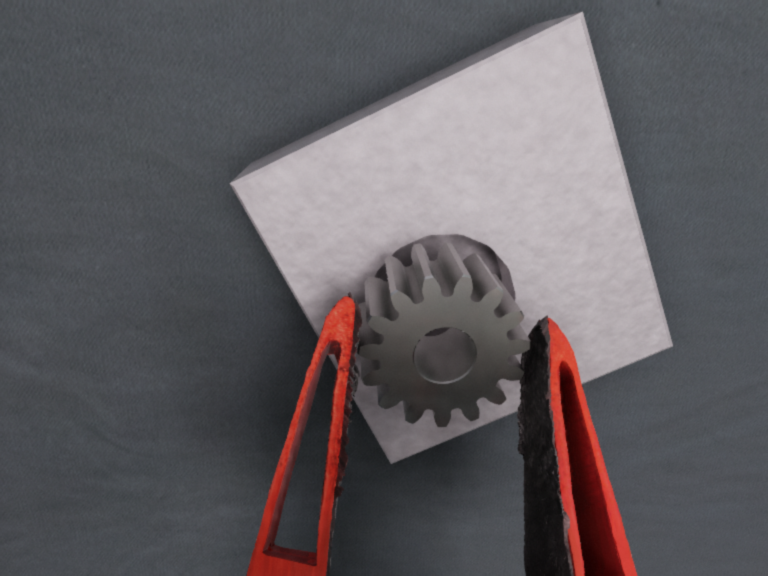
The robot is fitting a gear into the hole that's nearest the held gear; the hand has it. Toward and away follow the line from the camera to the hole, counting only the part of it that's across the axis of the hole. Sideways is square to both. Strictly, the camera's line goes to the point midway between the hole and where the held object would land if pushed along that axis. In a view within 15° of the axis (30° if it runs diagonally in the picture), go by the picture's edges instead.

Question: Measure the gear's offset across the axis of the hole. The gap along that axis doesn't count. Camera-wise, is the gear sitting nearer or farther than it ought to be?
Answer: nearer
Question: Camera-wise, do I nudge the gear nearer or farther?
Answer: farther
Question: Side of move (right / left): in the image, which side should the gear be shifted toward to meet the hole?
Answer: Right
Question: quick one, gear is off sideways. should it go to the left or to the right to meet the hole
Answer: to the right
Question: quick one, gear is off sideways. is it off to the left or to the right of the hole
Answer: to the left
